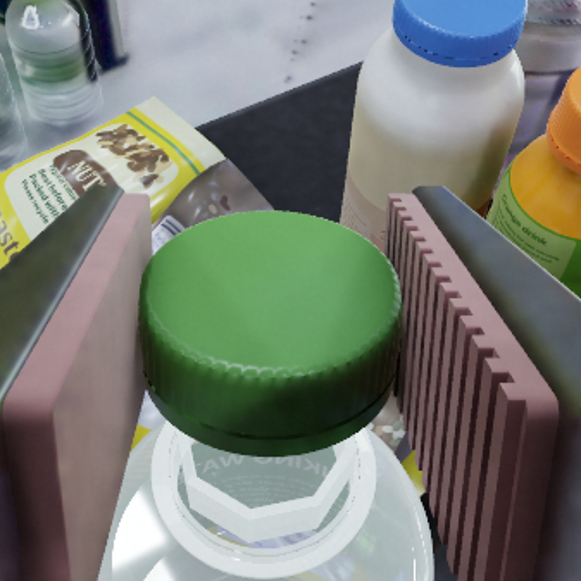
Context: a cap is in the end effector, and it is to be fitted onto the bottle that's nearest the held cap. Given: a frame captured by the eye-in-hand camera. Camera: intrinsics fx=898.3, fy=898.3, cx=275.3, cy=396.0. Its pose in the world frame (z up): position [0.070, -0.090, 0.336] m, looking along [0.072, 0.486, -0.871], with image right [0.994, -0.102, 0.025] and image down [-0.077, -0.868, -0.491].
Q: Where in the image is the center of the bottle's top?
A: [265, 433]

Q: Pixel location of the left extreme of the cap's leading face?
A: [143, 357]

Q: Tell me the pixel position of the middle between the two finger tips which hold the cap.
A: [268, 275]

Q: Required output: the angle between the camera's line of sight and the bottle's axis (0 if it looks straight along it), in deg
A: 27

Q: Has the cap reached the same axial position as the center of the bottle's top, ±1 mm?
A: No

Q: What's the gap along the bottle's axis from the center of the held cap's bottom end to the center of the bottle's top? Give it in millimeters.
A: 14.9 mm

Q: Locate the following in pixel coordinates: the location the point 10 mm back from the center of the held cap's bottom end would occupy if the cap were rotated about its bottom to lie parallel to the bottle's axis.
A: [271, 311]

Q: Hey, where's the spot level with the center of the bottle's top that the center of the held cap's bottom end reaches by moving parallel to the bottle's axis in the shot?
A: [267, 421]

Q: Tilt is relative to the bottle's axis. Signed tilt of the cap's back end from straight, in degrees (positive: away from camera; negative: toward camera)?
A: +15°

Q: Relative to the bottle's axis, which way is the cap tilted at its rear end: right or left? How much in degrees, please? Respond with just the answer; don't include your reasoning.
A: 1° left

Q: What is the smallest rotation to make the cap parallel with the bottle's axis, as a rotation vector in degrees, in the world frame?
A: [15, -1, 0]

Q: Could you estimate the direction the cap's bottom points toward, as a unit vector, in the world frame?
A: [-0.02, -0.25, -0.97]

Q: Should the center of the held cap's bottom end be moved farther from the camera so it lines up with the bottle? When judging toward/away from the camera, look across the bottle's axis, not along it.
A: No

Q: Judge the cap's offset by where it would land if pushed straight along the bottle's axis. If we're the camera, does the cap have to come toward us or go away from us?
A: toward us
